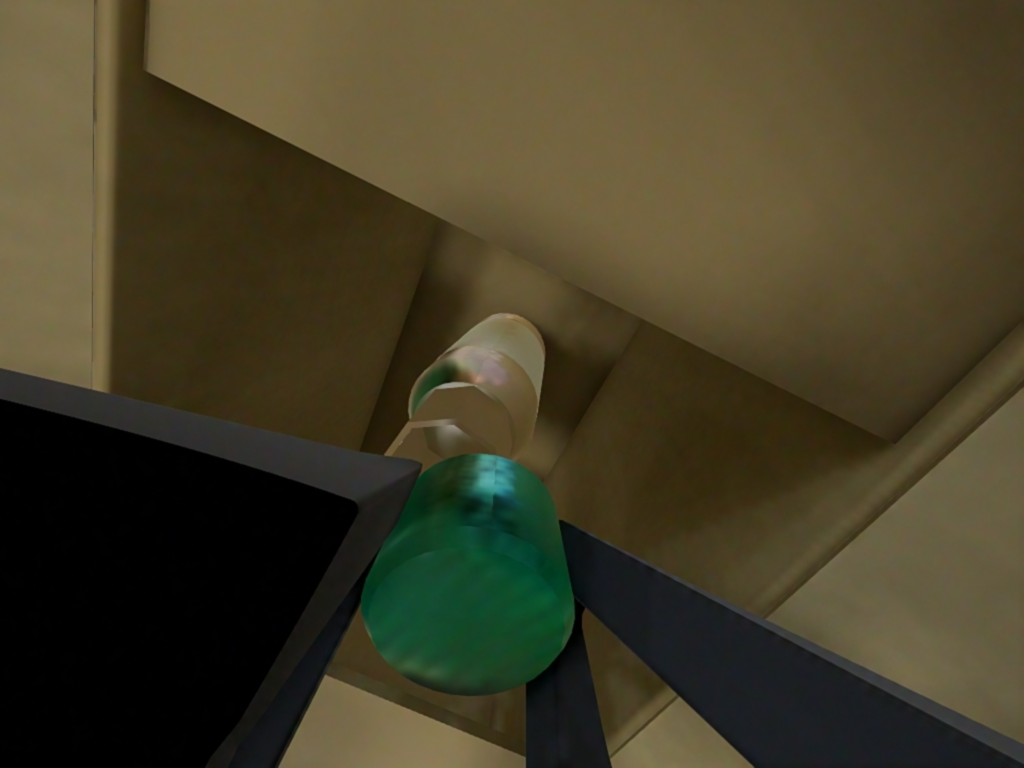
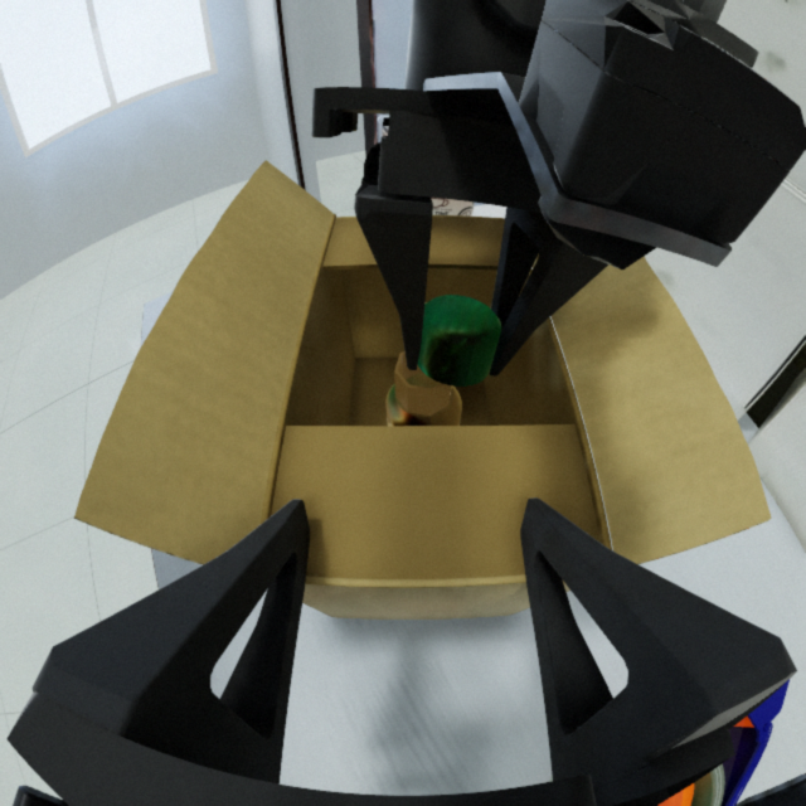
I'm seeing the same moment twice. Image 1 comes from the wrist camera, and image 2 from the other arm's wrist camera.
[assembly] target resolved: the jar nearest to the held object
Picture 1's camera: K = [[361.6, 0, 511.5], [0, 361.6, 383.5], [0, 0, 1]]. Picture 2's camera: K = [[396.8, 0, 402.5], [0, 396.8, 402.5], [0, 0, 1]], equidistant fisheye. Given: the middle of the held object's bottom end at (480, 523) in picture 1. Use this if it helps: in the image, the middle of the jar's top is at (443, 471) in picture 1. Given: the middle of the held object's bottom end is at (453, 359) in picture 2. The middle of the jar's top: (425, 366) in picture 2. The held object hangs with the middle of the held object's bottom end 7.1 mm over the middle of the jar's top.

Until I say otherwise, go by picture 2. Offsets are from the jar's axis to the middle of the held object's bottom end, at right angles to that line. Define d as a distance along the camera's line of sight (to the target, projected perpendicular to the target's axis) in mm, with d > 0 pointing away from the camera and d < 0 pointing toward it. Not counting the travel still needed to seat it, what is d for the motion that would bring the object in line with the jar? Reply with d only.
0.8
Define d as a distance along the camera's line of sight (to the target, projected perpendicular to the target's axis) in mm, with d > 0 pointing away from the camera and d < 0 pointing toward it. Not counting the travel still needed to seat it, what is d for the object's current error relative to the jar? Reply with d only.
-0.8
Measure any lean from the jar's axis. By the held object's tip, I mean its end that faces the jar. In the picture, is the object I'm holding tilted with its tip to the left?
Yes
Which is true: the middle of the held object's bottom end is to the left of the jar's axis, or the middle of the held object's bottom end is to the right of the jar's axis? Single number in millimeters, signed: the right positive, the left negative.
11.6
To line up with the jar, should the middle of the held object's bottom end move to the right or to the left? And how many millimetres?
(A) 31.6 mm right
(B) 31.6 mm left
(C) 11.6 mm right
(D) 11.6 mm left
D
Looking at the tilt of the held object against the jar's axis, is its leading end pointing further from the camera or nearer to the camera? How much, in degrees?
Nearer, 7°
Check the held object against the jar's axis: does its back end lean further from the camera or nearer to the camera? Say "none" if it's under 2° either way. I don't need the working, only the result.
Further
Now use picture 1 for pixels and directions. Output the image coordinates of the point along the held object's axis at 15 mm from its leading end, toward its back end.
(474, 583)
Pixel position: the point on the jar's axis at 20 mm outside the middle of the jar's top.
(408, 540)
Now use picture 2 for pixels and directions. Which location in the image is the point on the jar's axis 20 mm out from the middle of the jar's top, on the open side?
(426, 333)
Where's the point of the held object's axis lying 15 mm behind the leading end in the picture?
(459, 331)
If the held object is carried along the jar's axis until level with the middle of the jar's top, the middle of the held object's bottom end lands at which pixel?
(451, 370)
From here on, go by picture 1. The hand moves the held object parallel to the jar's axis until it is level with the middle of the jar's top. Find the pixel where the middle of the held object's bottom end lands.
(486, 500)
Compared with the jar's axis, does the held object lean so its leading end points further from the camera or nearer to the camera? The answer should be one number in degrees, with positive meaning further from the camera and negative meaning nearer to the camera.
5
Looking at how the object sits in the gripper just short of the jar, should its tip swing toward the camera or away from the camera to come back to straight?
Its tip should swing 5° toward the camera.
